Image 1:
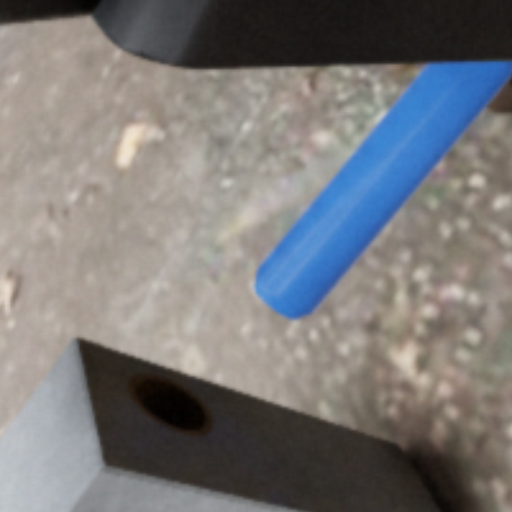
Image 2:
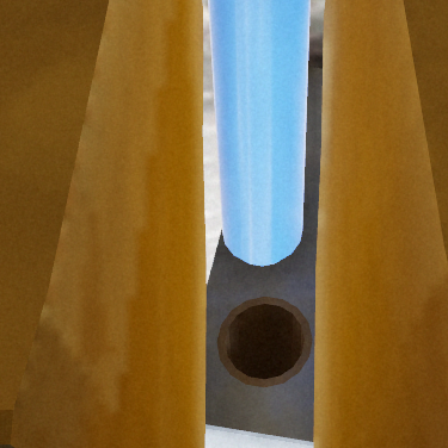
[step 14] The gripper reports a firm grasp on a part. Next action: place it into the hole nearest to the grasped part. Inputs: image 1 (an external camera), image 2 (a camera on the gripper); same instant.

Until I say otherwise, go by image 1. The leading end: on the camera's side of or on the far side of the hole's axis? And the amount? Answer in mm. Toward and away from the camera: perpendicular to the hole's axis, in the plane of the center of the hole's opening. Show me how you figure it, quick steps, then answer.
Image 1: leading end at (276, 302), hole at (171, 404)
Image 2: leading end at (262, 239), hole at (264, 340)
Let g be the gap along the axis, d the offset away from image 1's camera, and s the offset to the right in image 1
s ≈ 2.9 mm
In image 1 it looks 17.2 mm out along the axis: 0.9 g + 0.44 d - 0.01 s = 17.2
In image 2 it looks 0.2 mm across the axis (right is positive): -0.71 d + 0.7 s = 0.2
Solving: g = 17.9 mm, d = 2.6 mm
Answer: far side, 2.6 mm

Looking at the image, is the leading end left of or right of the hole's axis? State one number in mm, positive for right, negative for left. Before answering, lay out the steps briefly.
Leading end at (276, 302), hole at (171, 404)
Gap along the axis ≈ 17.9 mm
Pushed straight in, it lands at (197, 408)
Its miss has a component of 23.3 px right
Scale that way ≈ 7.9 px/mm
Offset = 23.3 / 7.9 = 2.9 mm
Answer: 2.9

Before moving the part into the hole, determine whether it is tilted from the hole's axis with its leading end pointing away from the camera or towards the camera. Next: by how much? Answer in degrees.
towards, 2°

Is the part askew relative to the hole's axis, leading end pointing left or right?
left
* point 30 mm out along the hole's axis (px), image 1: (309, 218)
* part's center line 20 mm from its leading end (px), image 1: (374, 184)
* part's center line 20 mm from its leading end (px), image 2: (261, 128)
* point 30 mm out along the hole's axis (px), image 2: (260, 213)
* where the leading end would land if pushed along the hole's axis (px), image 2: (265, 311)

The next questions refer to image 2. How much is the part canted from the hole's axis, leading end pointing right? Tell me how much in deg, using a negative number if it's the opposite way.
-1
